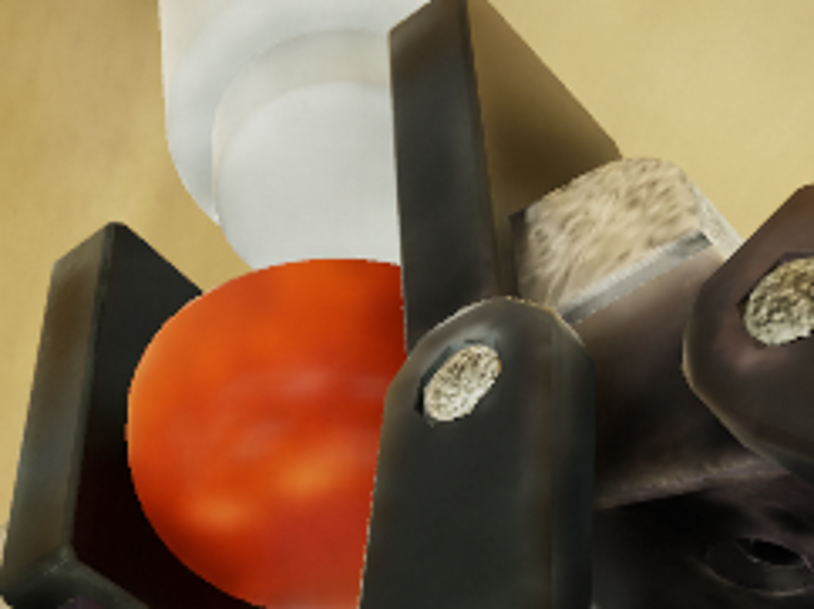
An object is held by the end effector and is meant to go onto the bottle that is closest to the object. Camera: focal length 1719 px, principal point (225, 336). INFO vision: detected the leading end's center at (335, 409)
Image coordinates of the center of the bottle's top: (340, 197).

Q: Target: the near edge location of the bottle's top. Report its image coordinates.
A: (331, 84)
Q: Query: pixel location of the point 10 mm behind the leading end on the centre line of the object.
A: (337, 514)
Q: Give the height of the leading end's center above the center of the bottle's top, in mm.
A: 29.0 mm
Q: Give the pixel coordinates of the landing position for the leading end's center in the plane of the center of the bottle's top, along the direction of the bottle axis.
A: (317, 189)
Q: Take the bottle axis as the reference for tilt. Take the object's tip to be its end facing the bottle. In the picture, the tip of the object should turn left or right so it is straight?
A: left
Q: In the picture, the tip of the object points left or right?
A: right
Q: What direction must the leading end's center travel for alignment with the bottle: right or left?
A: right
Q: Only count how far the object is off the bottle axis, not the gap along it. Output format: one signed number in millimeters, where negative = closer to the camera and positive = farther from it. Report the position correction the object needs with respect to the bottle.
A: 1.0
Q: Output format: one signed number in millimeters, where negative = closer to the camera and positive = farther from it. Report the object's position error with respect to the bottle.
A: -1.0
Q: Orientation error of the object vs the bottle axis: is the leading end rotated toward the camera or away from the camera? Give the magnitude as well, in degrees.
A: toward, 5°
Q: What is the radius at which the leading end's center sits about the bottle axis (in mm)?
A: 2.2 mm
